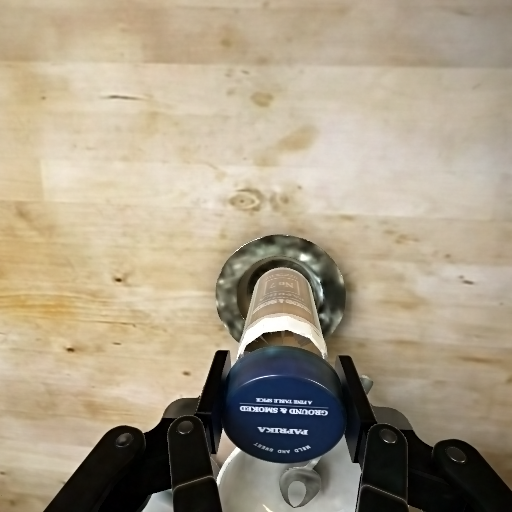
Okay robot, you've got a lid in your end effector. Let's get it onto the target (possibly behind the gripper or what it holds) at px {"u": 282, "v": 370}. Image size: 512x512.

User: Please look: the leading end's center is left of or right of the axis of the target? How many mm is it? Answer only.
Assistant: Right, 0.1 mm
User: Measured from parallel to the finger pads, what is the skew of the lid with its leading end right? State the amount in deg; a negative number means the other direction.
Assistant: 1
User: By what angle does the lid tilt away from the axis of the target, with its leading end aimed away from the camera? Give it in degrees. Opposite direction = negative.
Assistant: -10
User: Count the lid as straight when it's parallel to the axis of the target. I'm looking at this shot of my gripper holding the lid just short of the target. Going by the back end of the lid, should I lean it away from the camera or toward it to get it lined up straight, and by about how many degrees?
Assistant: Toward the camera, 10°
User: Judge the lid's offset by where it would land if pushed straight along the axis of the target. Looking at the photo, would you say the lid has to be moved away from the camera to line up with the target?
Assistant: No
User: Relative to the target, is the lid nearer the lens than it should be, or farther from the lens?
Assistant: Farther
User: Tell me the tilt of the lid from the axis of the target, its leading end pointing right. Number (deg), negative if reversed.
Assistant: 0
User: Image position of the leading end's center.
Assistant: (282, 391)
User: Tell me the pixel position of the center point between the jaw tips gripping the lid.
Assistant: (282, 363)
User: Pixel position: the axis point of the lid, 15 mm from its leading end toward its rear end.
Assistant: (282, 421)
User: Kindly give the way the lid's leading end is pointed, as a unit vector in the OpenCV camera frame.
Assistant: [0.07, -0.40, 0.91]
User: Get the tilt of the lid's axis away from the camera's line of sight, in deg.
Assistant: 47°
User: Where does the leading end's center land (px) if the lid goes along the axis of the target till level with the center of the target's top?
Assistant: (282, 373)
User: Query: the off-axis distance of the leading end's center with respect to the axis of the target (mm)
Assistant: 1.8 mm
